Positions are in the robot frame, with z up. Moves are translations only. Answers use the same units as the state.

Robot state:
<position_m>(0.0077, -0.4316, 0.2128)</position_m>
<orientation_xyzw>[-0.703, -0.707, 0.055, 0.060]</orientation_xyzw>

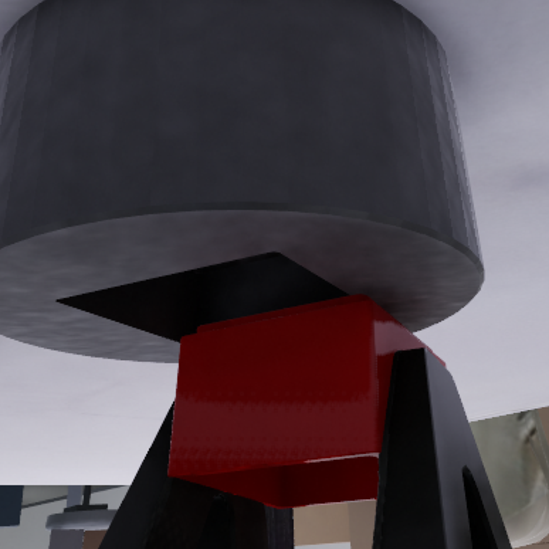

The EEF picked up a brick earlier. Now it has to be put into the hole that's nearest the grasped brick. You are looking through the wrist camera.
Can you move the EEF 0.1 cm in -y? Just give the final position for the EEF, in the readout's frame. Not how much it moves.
(0.0077, -0.4326, 0.2128)
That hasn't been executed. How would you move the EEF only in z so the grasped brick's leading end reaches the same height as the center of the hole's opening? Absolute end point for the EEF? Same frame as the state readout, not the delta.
(0.0077, -0.4316, 0.2110)
